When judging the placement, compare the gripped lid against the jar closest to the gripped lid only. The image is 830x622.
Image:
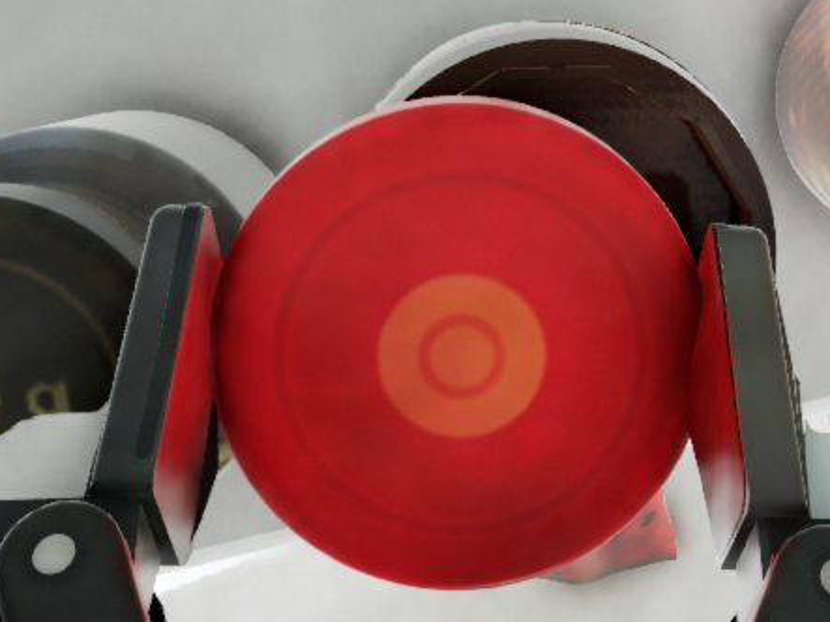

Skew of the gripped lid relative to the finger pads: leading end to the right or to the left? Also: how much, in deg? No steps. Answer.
Left, 2°
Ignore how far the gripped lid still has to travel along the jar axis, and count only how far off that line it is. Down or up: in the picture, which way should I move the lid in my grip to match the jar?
up
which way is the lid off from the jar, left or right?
left
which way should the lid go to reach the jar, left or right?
right
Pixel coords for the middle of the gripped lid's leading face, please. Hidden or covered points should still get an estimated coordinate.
(460, 333)
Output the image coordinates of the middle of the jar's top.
(562, 270)
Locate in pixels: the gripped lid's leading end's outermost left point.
(218, 337)
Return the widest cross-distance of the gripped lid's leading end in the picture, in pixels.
478 px
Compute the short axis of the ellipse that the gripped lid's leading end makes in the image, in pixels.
461 px
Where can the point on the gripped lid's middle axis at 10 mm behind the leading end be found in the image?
(461, 354)
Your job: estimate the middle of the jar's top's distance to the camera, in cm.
16.8 cm
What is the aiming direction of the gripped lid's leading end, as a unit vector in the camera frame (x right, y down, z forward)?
[-0.06, -0.13, 0.99]
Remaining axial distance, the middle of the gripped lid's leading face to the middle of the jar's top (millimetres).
Hard to tell when looking along the axis: roughly 0 to 16 mm. A side view would help.
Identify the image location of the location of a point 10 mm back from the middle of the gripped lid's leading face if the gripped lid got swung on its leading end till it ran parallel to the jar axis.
(460, 352)
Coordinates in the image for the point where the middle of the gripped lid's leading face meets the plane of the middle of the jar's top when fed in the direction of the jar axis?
(460, 324)
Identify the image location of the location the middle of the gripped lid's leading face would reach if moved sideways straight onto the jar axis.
(565, 277)
